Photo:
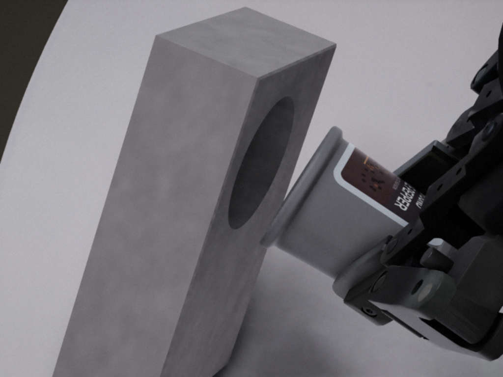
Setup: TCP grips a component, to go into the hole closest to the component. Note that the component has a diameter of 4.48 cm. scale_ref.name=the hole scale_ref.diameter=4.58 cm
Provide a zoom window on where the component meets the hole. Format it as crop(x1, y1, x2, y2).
crop(160, 80, 400, 320)
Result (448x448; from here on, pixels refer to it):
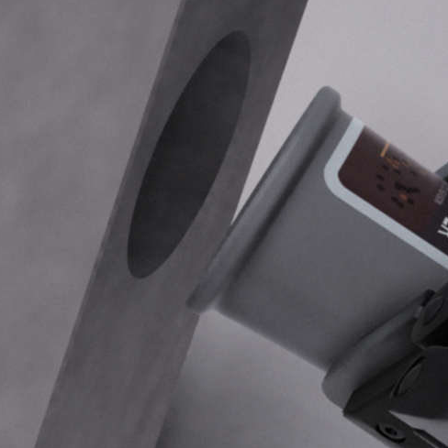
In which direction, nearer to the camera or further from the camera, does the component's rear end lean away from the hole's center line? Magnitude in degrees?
15° further
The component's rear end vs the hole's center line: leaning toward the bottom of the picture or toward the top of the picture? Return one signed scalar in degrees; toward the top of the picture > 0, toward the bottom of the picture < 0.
-10
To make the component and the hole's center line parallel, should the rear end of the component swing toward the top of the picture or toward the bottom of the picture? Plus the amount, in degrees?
10° up
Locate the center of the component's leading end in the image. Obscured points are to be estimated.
(251, 192)
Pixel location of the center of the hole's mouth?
(190, 155)
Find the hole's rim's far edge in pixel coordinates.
(220, 168)
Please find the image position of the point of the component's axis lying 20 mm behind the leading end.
(350, 257)
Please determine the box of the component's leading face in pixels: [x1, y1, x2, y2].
[179, 83, 324, 302]
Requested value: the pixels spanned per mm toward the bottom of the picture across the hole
5.9
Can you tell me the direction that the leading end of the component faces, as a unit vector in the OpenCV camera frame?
[-0.84, -0.55, 0.00]
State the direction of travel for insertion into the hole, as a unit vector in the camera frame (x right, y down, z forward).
[-0.89, -0.39, 0.25]
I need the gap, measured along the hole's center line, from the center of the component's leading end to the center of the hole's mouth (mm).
11.9
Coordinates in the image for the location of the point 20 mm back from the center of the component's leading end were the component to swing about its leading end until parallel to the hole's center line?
(357, 238)
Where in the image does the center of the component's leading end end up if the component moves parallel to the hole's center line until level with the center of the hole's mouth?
(189, 166)
